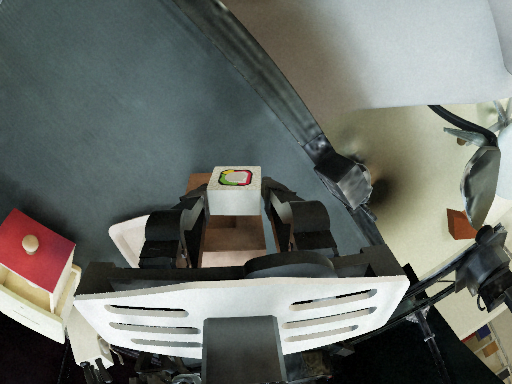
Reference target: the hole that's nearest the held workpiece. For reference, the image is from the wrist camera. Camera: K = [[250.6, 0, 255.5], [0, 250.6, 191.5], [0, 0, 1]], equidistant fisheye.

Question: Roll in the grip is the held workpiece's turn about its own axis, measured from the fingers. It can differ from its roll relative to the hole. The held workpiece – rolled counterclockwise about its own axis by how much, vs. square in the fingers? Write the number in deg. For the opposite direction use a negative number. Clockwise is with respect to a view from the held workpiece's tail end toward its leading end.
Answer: -6
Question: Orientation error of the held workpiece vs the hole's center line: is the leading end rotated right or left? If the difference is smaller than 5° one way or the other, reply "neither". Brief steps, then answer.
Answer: Leading end at (236, 201)
20 mm back along its center line: (235, 178)
If it were straight, that would be at (235, 180)
The difference has a component of 0.2 px right
At about 1.36 px/mm, that's 0.2 / 1.36 = 0.1 mm
Its tail end leans asin(0.1 / 20) = 0° that way
Final answer: neither
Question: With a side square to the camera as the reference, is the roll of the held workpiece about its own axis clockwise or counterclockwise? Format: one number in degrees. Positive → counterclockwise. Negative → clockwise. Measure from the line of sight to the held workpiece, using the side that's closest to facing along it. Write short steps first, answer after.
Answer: Across its leading end, its midline runs from (213, 201) to (260, 201)
Square to the camera, that would run from (213, 203) to (260, 200)
So it's rolled about 6° clockwise
Final answer: -6
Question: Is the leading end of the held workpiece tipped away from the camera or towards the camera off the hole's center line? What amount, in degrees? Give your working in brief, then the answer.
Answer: If it were straight, the held workpiece would be seen about 52° from end-on
It's seen about 57° from end-on
Its tail end leans 57 - 52 = 5° away from the camera, so its leading end points towards the camera
Final answer: Towards, 5°
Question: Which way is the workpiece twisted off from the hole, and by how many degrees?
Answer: Clockwise, 5°
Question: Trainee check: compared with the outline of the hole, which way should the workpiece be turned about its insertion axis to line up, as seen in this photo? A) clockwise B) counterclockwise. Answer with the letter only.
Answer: B
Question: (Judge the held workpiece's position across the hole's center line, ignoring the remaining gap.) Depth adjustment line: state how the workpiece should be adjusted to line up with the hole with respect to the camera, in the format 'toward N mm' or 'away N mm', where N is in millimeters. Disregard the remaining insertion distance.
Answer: away 6.4 mm
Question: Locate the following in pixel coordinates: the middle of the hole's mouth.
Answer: (213, 212)
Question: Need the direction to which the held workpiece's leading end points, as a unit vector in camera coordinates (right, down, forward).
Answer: [0.01, 0.86, 0.51]
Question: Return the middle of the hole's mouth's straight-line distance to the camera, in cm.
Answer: 20.9 cm
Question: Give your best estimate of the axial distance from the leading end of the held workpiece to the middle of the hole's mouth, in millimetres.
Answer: 13.9 mm
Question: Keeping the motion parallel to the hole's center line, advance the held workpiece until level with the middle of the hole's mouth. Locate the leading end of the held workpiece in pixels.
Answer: (237, 215)
